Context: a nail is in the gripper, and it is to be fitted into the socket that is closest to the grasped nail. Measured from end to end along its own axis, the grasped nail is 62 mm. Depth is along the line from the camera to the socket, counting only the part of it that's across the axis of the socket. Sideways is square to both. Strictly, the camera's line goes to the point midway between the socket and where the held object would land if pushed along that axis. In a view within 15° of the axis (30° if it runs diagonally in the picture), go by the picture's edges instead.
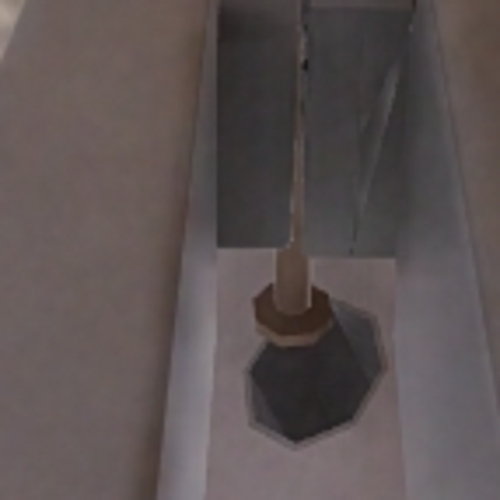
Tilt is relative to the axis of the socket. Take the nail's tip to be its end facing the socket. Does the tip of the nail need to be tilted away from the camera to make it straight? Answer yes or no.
yes

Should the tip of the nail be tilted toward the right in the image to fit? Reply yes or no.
yes

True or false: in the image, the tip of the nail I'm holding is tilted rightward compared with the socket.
False
